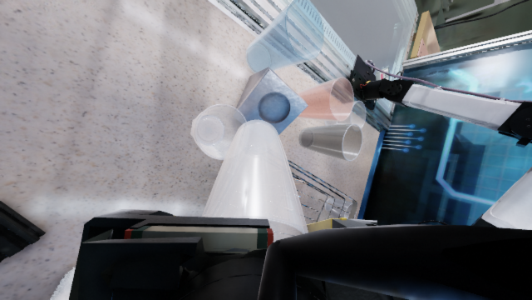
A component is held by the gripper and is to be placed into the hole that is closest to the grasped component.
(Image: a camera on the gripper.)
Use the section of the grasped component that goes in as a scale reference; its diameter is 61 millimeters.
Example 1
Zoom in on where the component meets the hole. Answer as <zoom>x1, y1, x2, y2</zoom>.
<zoom>170, 90, 350, 270</zoom>
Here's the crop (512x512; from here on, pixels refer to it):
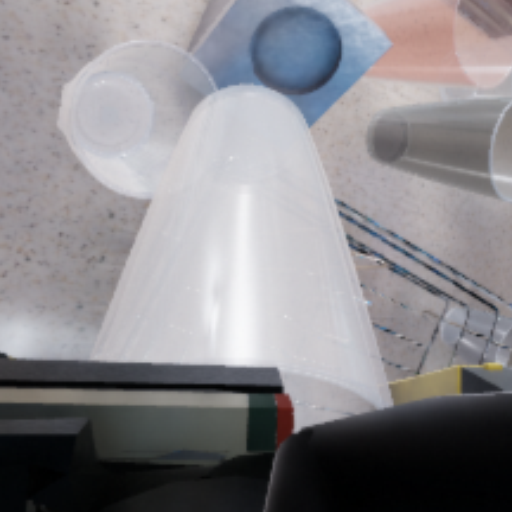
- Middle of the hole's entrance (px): (295, 53)
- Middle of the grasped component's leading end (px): (247, 137)
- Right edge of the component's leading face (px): (307, 133)
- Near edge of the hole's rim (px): (293, 6)
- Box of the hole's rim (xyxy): [249, 6, 342, 95]
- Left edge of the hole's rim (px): (249, 56)
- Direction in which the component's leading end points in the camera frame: [-0.02, -0.62, 0.78]
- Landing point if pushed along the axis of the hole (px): (251, 54)
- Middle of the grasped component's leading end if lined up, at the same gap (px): (309, 135)

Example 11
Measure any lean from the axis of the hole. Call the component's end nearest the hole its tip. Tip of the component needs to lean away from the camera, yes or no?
Yes

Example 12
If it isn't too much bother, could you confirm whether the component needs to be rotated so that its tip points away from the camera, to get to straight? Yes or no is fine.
Yes

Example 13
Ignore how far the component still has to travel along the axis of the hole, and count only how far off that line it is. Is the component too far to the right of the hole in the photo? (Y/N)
N
